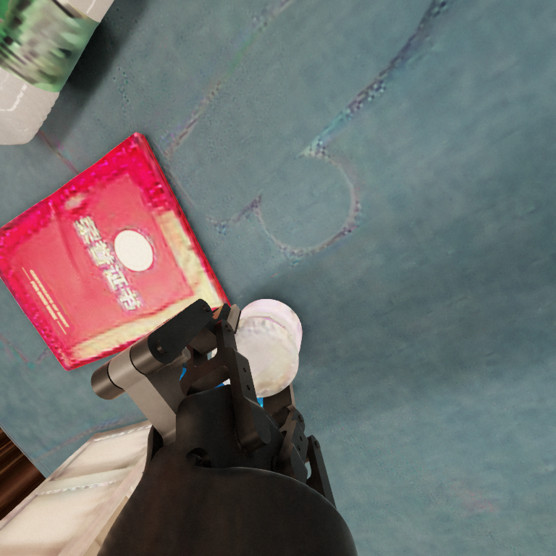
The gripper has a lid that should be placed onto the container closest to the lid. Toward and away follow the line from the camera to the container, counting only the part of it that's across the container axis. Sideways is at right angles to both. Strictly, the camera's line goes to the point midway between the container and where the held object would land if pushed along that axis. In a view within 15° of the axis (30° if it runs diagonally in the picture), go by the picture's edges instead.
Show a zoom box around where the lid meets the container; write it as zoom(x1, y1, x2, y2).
zoom(170, 290, 330, 450)
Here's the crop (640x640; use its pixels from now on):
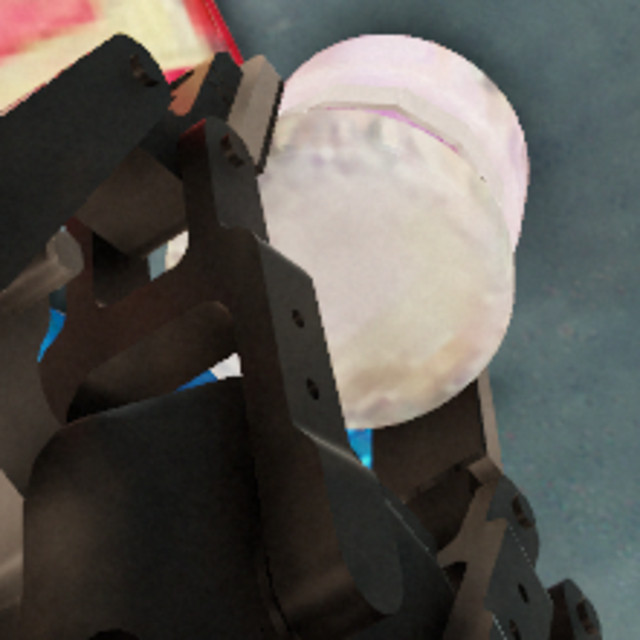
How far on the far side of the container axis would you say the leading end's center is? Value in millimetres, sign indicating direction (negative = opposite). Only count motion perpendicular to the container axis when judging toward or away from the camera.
-4
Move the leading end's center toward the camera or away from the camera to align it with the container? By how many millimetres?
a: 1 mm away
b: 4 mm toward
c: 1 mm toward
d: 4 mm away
d
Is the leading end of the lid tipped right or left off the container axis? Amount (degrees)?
9° left
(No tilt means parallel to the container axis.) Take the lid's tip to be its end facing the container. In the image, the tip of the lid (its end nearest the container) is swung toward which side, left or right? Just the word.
left
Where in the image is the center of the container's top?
(366, 226)
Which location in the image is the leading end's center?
(344, 258)
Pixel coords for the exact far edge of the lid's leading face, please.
(283, 379)
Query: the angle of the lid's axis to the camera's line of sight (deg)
37
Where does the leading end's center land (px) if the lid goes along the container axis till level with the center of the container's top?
(369, 207)
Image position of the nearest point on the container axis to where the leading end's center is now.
(340, 278)
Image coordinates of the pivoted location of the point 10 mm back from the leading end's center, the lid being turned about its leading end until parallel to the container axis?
(327, 290)
